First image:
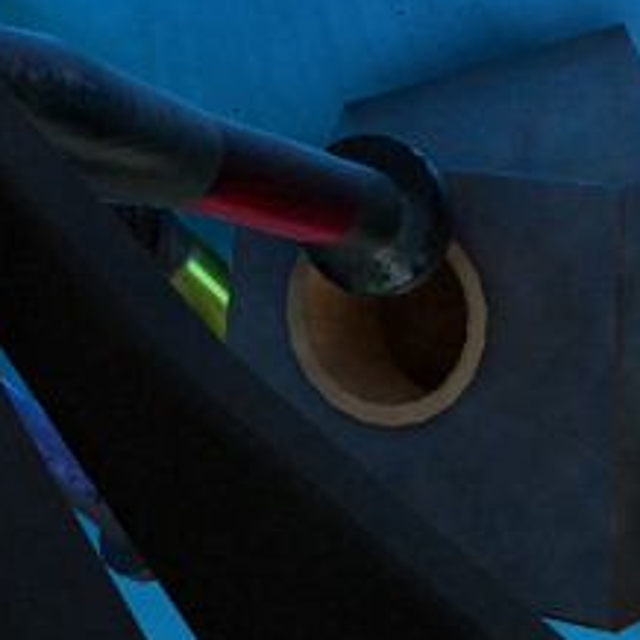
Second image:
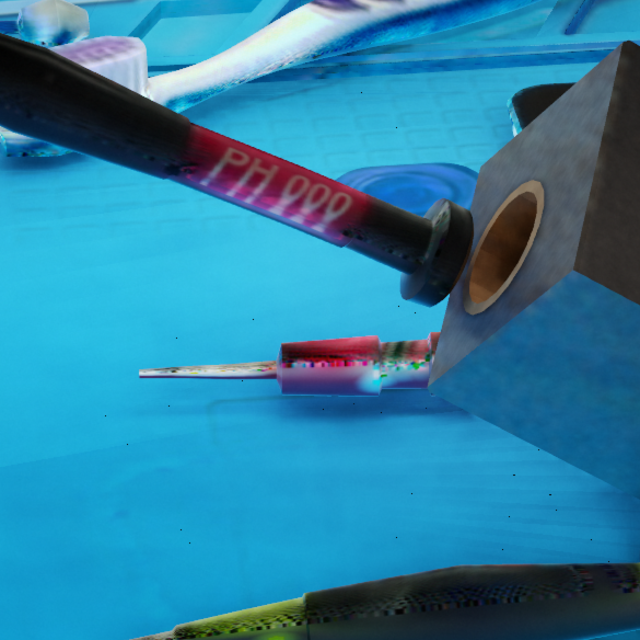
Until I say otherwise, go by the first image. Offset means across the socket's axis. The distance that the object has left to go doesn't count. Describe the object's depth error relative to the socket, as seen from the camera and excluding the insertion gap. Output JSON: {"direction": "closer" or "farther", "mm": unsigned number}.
{"direction": "closer", "mm": 1}
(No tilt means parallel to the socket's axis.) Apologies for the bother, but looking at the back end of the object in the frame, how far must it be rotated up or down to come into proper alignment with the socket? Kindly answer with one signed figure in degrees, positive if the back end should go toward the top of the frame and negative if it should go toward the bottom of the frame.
-4°
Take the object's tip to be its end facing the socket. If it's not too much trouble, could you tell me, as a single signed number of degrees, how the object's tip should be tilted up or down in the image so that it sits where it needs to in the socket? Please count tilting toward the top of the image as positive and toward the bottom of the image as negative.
+4°
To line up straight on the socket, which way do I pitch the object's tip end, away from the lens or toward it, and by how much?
Away from the lens, 3°
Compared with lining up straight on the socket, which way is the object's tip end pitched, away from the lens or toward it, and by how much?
Toward the lens, 3°
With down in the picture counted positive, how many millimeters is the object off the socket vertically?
-9 mm
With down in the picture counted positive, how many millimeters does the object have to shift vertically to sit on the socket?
9 mm
